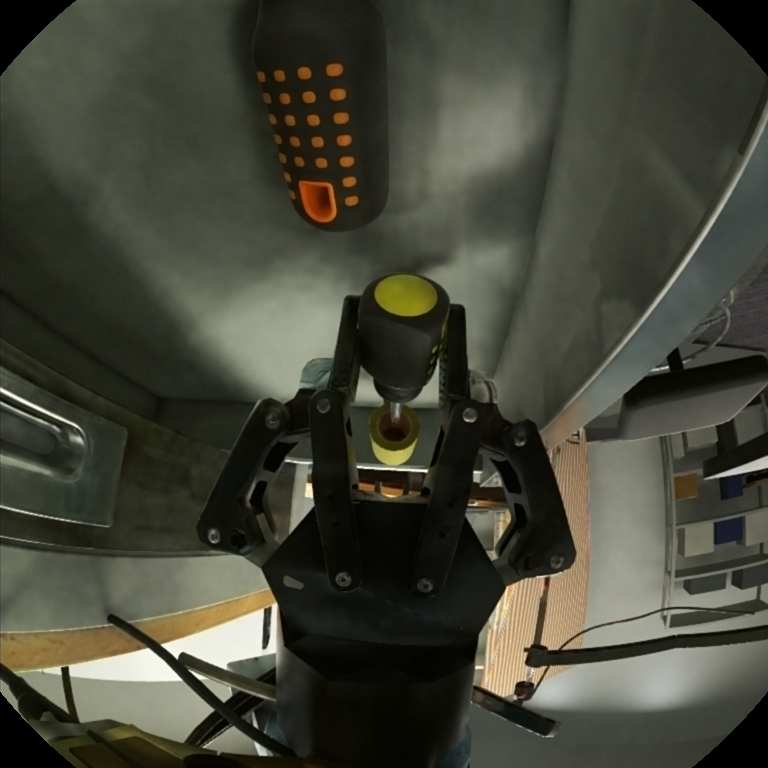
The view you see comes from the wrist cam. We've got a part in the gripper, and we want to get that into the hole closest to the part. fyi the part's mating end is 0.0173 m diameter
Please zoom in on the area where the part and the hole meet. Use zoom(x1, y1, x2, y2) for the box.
zoom(340, 360, 460, 480)
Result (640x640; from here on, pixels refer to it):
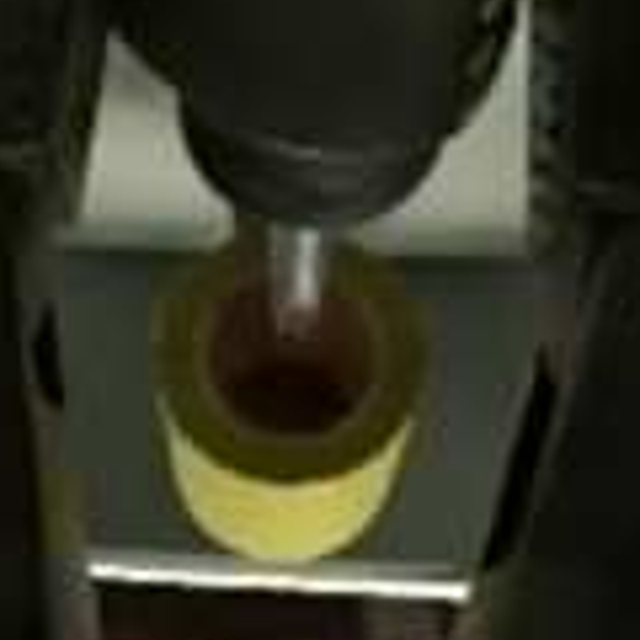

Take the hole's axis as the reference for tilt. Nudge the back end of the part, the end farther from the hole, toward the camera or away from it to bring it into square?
Toward the camera

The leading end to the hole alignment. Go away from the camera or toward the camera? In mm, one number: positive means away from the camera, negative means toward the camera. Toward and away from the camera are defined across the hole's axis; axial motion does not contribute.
+0.5

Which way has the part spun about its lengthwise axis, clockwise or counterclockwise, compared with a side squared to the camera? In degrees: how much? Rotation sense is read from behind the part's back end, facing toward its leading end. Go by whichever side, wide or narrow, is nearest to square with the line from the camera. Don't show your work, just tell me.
4° clockwise

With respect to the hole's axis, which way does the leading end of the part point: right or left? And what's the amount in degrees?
0°

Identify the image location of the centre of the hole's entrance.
[290, 353]

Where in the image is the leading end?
[293, 325]

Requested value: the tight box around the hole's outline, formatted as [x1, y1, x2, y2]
[207, 273, 374, 434]

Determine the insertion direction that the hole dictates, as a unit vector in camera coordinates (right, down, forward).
[0.01, 0.39, 0.92]

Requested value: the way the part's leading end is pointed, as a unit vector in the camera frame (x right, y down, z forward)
[-0.01, 0.53, 0.85]

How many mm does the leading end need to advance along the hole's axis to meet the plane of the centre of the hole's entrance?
13.2 mm

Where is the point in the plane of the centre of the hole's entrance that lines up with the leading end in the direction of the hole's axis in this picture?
[291, 357]
